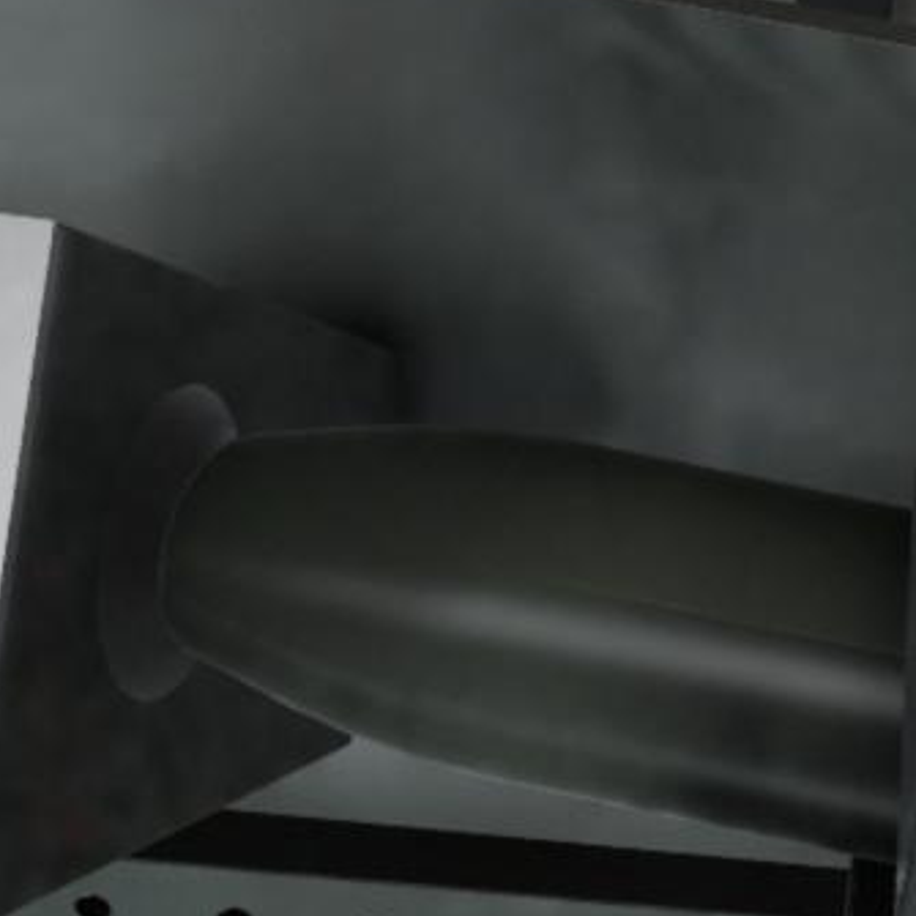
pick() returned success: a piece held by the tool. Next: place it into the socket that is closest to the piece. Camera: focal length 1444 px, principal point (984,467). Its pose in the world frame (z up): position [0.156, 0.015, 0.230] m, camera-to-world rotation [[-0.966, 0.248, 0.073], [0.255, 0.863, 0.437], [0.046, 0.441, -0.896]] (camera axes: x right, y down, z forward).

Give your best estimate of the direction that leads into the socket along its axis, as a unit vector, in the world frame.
[0.91, -0.41, 0.00]
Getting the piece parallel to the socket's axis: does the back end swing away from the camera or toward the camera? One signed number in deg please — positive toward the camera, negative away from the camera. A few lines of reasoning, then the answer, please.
If it were straight, the piece would be seen about 69° from end-on
It's seen about 64° from end-on
Its back end leans 69 - 64 = 5° toward the camera, so its leading end points away from the camera
=> -5
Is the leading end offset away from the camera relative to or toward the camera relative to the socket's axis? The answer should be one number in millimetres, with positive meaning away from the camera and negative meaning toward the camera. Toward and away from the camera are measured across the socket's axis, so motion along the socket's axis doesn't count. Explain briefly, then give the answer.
Leading end at (216,540), socket at (178,541)
Gap along the axis ≈ 5.8 mm
Pushed straight in, it lands at (162,534)
Its miss has a component of 16.5 px toward the camera
Scale that way ≈ 3.84 px/mm
Offset = 16.5 / 3.84 = 4.3 mm
=> -4.3
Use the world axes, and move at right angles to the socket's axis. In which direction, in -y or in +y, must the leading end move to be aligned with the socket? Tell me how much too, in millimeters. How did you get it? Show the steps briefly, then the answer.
Move down in the image ≈ 0.6 mm, along [0.34, 0.78, 0.53]
Move away from the camera ≈ 4.3 mm, along [0.21, 0.48, -0.85]
y: 0.6 × 0.78 + 4.3 × 0.48 = 2.5 mm
=> +y, 2.5 mm
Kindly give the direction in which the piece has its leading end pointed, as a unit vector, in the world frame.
[0.89, -0.43, -0.13]
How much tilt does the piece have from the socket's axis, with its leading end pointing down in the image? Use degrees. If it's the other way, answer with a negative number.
-5
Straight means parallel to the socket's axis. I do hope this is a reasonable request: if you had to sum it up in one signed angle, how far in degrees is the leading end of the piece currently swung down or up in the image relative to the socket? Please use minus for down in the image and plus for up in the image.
+5°
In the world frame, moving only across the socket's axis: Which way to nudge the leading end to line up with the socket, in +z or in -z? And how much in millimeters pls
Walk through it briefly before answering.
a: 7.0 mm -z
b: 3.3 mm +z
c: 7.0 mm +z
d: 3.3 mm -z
Move down in the image ≈ 0.6 mm, along [0.34, 0.78, 0.53]
Move away from the camera ≈ 4.3 mm, along [0.21, 0.48, -0.85]
z: 0.6 × 0.53 + 4.3 × -0.85 = -3.3 mm
=> d
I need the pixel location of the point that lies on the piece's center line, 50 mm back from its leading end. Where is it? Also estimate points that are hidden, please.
(651,630)
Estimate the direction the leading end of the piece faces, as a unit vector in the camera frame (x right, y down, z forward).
[-0.98, -0.20, -0.01]
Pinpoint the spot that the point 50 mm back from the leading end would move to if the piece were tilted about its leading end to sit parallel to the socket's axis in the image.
(664,591)
